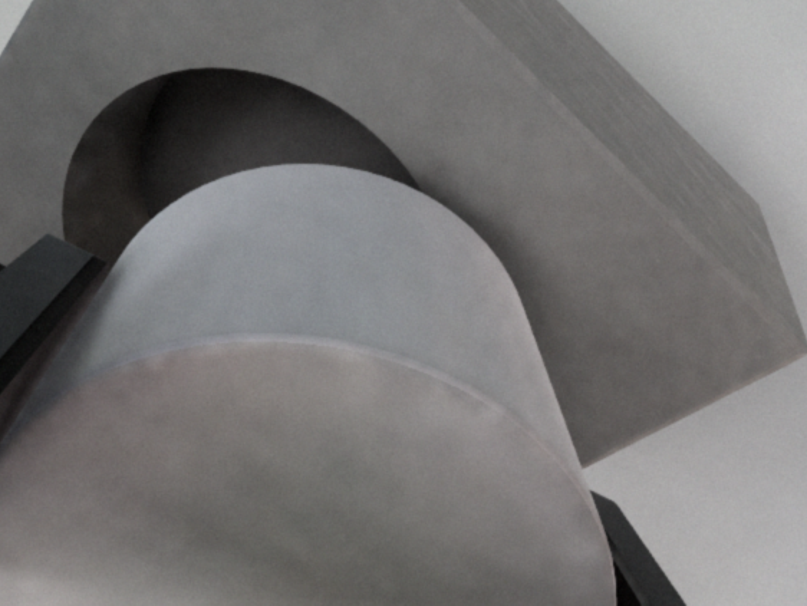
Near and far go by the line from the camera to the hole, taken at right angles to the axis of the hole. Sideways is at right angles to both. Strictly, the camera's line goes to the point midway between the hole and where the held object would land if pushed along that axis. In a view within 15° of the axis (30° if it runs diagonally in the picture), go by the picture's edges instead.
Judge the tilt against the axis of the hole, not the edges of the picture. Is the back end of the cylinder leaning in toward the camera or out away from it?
toward
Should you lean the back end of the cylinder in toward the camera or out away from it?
away
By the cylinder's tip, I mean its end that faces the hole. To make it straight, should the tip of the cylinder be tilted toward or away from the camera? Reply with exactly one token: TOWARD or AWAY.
TOWARD
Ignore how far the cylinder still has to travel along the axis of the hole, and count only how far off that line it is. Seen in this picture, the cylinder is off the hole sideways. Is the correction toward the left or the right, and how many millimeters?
Toward the left, 13.9 mm
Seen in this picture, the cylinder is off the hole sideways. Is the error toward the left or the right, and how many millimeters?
Toward the right, 13.9 mm
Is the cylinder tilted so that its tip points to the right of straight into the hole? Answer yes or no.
no
